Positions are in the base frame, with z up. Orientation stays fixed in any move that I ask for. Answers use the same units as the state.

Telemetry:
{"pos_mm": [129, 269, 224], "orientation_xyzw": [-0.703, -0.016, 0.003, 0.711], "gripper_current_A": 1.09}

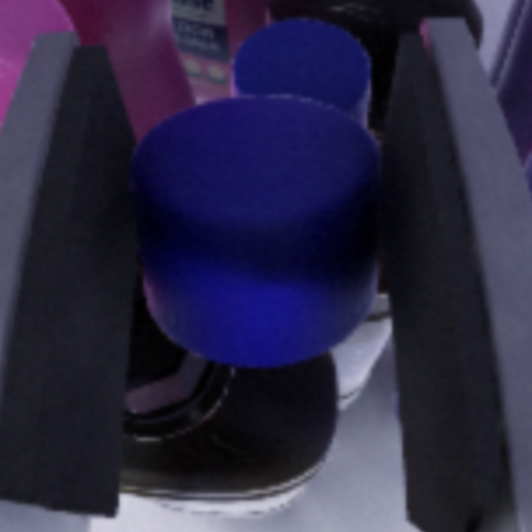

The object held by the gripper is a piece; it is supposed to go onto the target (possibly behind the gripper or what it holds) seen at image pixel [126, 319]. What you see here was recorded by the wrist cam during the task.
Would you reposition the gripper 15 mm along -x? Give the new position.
[114, 269, 224]
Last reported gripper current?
1.09 A
